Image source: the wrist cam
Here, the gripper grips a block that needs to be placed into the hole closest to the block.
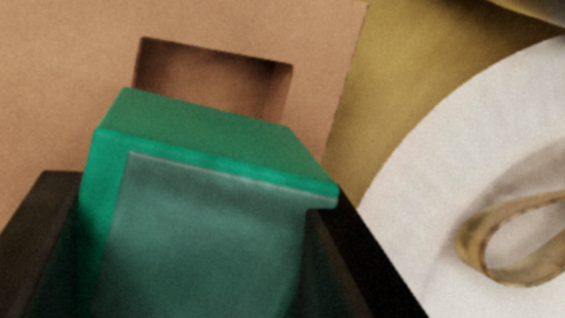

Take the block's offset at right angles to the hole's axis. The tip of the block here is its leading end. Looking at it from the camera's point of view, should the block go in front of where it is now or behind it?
front
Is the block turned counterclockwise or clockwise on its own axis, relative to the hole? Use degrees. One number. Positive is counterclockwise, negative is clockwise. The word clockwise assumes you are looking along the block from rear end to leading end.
-3
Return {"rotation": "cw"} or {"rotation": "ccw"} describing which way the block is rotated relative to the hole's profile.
{"rotation": "cw"}
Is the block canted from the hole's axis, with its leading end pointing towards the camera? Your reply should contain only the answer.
No
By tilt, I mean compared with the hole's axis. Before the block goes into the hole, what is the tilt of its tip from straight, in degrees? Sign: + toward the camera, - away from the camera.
-4°
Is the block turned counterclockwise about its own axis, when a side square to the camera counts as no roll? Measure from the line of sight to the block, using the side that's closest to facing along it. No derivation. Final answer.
No
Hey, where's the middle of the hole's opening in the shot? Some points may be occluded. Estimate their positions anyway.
(202, 126)
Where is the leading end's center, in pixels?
(185, 188)
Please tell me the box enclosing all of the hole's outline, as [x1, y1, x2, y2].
[114, 35, 296, 207]
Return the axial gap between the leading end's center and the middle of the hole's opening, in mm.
18.2
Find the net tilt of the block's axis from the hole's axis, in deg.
4
